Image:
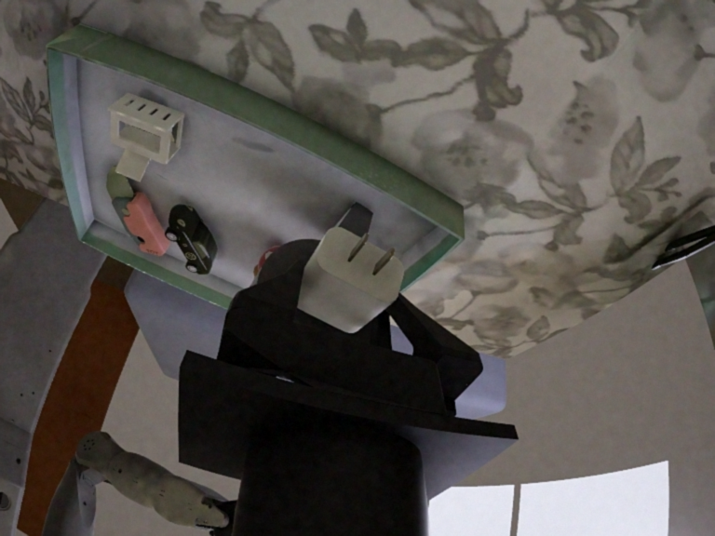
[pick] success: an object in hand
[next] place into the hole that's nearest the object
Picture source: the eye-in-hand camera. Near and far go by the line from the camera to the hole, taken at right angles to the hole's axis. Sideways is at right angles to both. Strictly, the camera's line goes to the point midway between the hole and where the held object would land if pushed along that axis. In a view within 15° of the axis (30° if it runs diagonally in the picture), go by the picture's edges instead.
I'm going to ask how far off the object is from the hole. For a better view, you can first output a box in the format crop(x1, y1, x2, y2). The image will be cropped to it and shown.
crop(240, 200, 440, 400)
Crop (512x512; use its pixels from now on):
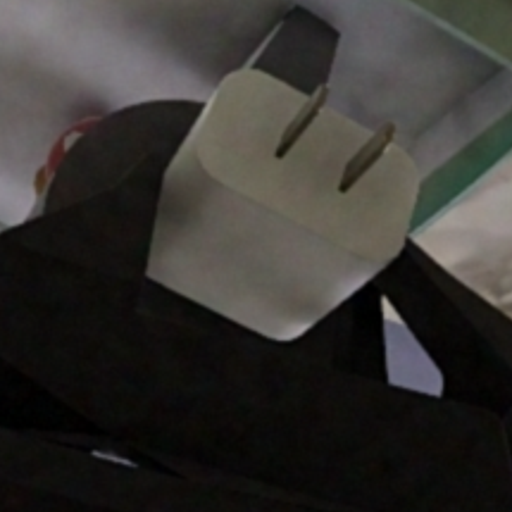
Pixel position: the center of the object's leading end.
x=229, y=258
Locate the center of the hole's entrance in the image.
x=212, y=249
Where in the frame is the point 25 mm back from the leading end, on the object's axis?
x=275, y=205
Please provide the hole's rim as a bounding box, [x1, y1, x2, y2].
[116, 164, 302, 337]
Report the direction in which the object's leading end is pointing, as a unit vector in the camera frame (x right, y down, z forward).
[-0.41, 0.47, 0.78]
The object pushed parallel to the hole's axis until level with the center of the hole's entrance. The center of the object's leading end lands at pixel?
x=217, y=268
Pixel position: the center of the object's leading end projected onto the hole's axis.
x=224, y=239
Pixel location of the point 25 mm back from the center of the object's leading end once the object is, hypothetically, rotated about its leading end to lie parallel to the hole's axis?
x=286, y=209
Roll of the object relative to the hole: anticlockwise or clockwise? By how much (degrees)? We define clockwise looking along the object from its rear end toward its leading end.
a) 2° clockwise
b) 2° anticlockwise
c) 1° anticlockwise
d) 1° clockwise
b
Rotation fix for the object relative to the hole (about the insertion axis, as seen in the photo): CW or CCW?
CW
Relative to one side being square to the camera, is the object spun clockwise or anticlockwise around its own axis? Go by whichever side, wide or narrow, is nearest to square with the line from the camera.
anticlockwise
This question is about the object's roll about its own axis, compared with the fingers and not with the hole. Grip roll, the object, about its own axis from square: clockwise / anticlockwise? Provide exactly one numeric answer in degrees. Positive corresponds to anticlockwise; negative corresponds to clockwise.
-9
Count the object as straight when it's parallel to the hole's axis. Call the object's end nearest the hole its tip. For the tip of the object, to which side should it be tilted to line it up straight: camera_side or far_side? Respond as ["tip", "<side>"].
["tip", "camera_side"]
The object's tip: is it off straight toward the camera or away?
Away, by 3°.
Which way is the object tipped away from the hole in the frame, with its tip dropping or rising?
dropping
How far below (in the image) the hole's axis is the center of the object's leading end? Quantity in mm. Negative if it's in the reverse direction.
3.7
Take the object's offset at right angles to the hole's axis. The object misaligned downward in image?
Yes
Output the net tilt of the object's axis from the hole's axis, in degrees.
5
